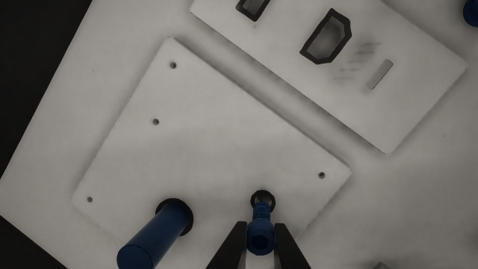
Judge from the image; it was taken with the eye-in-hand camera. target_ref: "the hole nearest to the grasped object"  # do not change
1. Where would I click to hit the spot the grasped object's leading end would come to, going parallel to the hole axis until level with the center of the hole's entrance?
(262, 206)
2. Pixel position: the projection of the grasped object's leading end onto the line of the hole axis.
(262, 204)
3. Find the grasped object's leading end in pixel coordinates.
(261, 208)
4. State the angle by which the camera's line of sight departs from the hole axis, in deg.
23
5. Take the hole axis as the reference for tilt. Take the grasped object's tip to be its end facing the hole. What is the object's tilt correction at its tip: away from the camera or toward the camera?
The tip needs 4° away from the camera.
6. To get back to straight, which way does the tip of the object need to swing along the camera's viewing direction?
Away from the camera
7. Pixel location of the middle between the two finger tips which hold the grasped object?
(257, 230)
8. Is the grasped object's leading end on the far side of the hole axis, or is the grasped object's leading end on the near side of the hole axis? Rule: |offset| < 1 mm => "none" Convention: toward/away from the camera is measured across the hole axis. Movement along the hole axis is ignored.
far side
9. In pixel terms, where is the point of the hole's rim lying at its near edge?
(264, 194)
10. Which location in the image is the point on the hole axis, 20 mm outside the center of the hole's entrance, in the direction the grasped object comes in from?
(258, 219)
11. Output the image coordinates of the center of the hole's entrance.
(262, 202)
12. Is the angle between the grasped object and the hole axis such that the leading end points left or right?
left
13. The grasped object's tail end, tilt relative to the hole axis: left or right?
right
